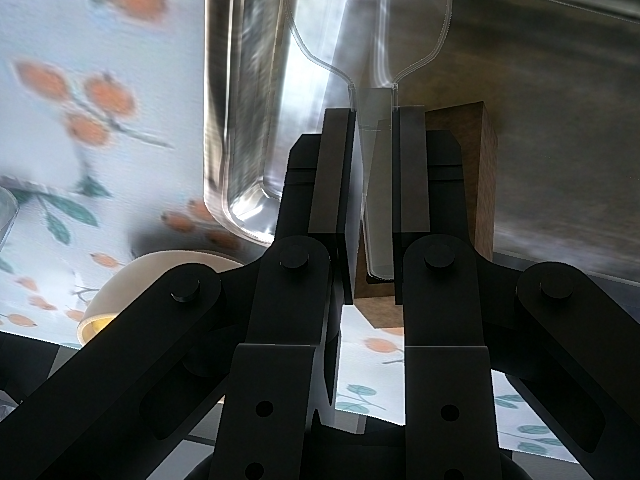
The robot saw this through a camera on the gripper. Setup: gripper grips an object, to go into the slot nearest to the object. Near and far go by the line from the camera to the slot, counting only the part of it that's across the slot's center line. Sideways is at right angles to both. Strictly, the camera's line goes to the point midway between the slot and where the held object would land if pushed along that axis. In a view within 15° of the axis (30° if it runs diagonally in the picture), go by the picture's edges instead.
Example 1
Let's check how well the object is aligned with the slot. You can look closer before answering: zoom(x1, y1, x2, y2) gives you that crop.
zoom(280, 180, 440, 340)
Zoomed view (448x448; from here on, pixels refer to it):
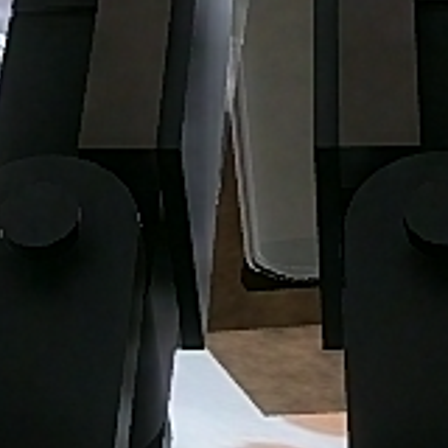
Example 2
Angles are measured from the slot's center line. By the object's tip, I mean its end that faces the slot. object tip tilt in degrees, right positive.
-14
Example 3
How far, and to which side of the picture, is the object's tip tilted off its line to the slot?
14° to the left
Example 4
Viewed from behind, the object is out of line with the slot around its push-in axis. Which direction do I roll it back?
Clockwise
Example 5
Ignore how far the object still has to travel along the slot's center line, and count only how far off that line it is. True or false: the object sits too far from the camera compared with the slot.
False
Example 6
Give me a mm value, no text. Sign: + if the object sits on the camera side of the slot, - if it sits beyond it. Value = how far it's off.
3.1
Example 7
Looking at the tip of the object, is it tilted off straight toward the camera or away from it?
Away
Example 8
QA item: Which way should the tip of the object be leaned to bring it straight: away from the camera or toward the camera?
The tip should be leaned 14° toward the camera.
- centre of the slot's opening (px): [306, 262]
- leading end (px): [299, 277]
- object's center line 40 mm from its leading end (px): [285, 76]
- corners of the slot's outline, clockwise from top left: [245, 242], [375, 231], [369, 282], [238, 292]
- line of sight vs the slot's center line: 37°
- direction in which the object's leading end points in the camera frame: [0.11, 0.50, 0.86]
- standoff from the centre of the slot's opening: 2.7 mm
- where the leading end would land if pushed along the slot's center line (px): [308, 289]
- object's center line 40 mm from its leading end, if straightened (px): [144, 68]
